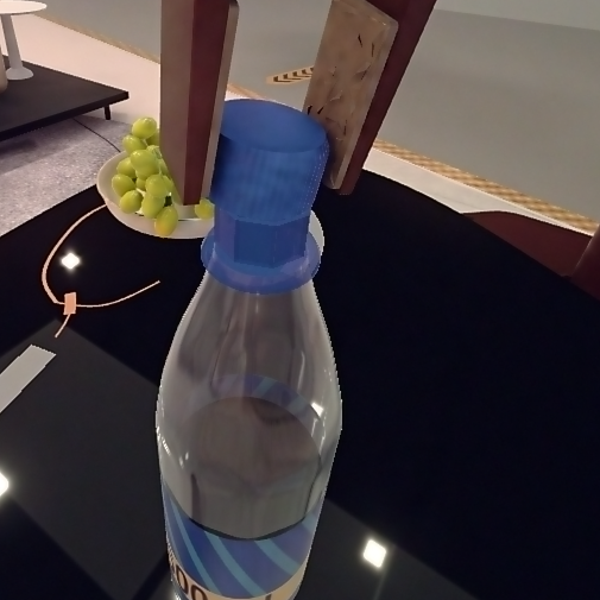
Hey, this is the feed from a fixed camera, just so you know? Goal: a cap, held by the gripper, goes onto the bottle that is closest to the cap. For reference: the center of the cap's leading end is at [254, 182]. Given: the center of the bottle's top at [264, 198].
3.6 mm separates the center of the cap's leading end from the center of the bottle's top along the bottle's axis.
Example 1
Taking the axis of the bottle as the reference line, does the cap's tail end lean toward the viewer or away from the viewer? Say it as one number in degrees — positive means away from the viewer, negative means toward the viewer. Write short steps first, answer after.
Leading end at [254, 182]
10 mm back along its center line: [262, 146]
If it were straight, that would be at [257, 145]
The difference has a component of 0.8 px toward the viewer
At about 1.76 px/mm, that's 0.8 / 1.76 = 0.5 mm
Its tail end leans asin(0.5 / 10) = 3° that way, so its leading end points away from the viewer
Answer: -3
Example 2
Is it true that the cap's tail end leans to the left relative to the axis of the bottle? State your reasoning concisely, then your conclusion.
Leading end at [254, 182]
10 mm back along its center line: [262, 146]
If it were straight, that would be at [257, 145]
The difference has a component of 5.4 px to the right
At about 4.28 px/mm, that's 5.4 / 4.28 = 1.3 mm
Its tail end leans asin(1.3 / 10) = 7° that way, so its leading end points to the left
Answer: no
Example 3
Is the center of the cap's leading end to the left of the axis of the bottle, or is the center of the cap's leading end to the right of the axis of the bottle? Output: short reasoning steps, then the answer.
Leading end at [254, 182], bottle at [264, 198]
Gap along the axis ≈ 3.6 mm
Pushed straight on, it lands at [253, 195]
Its miss has a component of 11.1 px to the left
Scale that way ≈ 4.01 px/mm
Offset = 11.1 / 4.01 = 2.8 mm
Answer: left
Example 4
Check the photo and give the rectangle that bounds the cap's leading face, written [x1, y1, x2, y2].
[192, 152, 314, 220]
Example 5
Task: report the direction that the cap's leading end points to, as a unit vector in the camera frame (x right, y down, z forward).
[-0.17, 0.80, 0.58]
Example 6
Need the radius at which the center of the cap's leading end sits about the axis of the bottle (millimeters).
2.9 mm
